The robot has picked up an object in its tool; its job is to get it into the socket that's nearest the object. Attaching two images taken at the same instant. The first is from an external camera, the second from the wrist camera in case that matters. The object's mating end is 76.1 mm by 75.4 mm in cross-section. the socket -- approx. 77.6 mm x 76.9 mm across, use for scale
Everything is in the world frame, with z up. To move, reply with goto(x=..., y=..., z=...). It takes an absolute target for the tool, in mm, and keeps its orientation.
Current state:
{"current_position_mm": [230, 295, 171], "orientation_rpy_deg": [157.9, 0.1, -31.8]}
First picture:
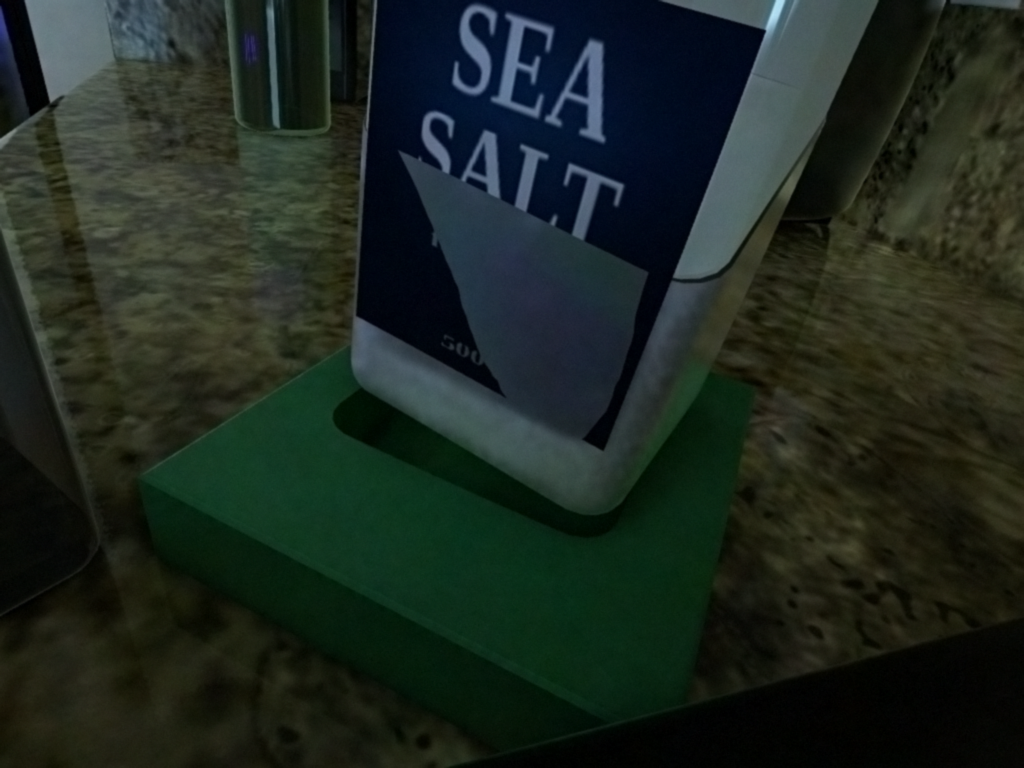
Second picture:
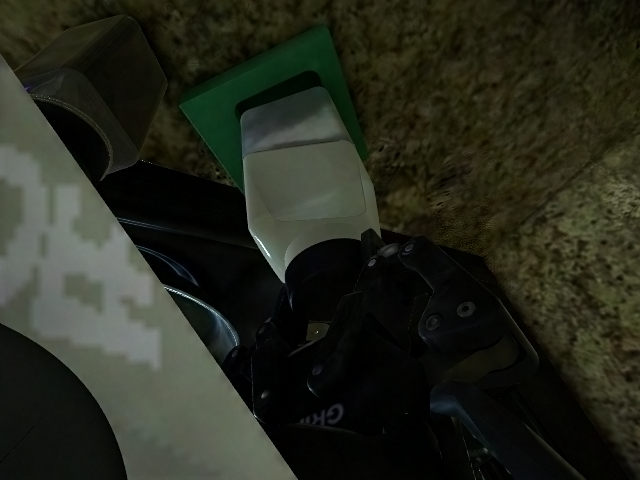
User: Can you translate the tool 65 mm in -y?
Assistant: goto(x=230, y=230, z=171)
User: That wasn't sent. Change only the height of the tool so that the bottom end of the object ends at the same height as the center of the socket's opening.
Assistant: goto(x=230, y=295, z=164)
